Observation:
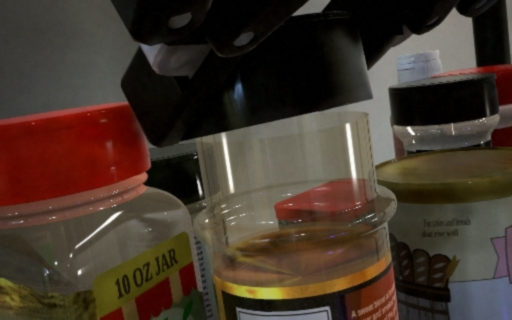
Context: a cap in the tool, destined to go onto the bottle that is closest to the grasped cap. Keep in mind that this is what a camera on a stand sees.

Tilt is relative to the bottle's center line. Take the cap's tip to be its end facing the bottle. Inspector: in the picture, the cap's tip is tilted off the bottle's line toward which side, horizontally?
Right
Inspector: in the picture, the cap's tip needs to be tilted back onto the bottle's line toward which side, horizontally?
Left
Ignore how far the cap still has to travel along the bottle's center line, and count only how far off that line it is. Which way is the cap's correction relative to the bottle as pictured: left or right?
Right
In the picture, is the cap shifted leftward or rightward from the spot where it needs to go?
It's shifted leftward.
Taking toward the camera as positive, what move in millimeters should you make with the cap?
2 mm
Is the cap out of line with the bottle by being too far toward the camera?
No
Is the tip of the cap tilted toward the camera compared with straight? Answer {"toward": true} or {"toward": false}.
{"toward": true}
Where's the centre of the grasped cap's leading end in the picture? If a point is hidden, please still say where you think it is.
x=271, y=121
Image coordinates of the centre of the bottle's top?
x=291, y=199
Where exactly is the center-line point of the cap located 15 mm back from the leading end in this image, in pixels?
x=259, y=67
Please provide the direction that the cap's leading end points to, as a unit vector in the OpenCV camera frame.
[0.22, 0.97, 0.06]
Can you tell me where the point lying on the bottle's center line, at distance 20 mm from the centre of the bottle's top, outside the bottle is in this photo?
x=281, y=127
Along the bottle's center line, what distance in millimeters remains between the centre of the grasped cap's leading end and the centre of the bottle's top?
22 mm
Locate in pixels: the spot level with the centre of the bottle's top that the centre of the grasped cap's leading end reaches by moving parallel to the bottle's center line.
x=282, y=199
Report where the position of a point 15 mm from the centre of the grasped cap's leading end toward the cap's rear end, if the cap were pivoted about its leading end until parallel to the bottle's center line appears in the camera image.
x=263, y=66
